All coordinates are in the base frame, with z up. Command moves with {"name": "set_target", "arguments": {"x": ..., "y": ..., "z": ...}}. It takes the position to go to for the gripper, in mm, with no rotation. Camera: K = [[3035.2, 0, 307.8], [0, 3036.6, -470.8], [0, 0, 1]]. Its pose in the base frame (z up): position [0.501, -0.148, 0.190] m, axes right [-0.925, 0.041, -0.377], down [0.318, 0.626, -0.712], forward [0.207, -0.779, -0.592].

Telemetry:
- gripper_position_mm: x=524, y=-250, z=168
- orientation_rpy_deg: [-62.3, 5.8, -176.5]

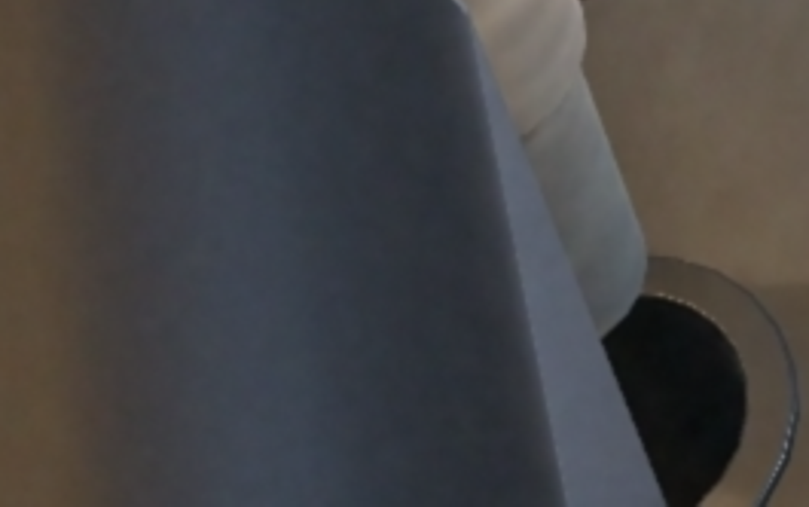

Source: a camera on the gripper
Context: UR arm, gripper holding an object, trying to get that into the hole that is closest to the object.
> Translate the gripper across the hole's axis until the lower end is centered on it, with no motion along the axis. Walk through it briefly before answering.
Now at x=524, y=-250, z=168
Move by x=-1, y=7, z=0
x: 524 - 1 = 523
y: -250 + 7 = -243
z: 168 + 0 = 168
=> {"name": "set_target", "arguments": {"x": 523, "y": -243, "z": 168}}

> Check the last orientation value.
[-62.3, 5.8, -176.5]

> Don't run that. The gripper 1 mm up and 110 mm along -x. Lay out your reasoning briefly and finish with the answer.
Now at x=524, y=-250, z=168
Move by x=-110, y=0, z=1
x: 524 - 110 = 414
y: -250 + 0 = -250
z: 168 + 1 = 169
=> {"name": "set_target", "arguments": {"x": 414, "y": -250, "z": 169}}
